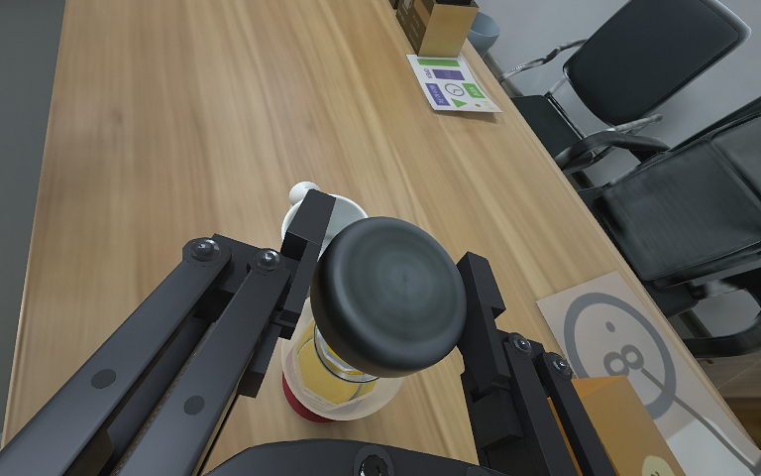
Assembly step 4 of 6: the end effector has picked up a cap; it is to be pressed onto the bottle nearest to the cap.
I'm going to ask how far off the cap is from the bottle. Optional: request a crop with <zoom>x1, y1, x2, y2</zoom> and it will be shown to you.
<zoom>260, 180, 520, 440</zoom>
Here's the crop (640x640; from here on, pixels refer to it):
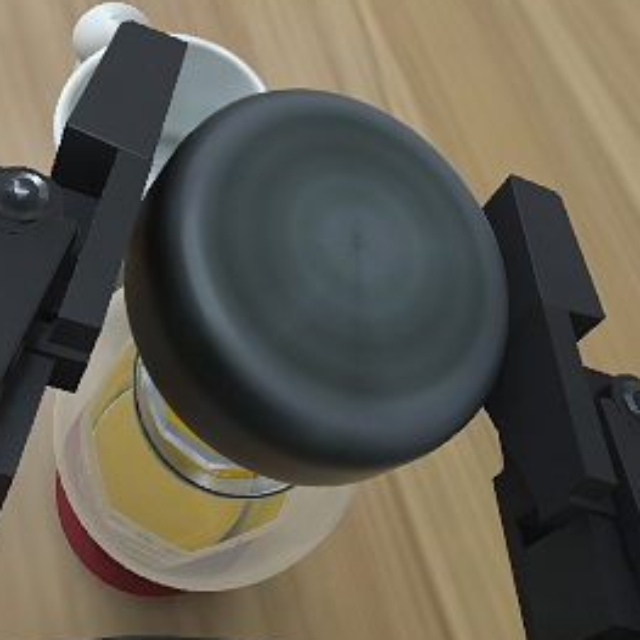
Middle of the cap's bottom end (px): (303, 288)
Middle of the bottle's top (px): (248, 354)
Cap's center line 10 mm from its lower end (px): (344, 254)
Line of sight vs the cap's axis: 33.5 degrees
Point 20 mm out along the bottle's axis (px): (269, 325)
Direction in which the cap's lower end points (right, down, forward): [-0.42, 0.51, 0.75]
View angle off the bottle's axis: 14.8 degrees
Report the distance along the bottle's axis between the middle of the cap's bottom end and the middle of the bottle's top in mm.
Can't tell exactly when looking along the axis: about 40 to 54 mm. A look from the side would help.
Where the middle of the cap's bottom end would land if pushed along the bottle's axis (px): (242, 370)
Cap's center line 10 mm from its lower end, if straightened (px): (324, 260)
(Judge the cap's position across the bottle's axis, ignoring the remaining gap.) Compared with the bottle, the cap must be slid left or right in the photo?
Right
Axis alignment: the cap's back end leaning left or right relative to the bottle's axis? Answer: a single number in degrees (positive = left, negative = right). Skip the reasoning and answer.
-12.8
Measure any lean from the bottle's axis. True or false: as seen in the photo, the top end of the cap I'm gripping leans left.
False
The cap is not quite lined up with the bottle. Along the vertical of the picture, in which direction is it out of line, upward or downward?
Downward
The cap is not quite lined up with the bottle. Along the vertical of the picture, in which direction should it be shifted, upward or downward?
Upward
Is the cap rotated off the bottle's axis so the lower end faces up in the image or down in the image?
Down
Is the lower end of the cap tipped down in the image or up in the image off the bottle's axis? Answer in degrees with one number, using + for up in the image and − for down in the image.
-5.2
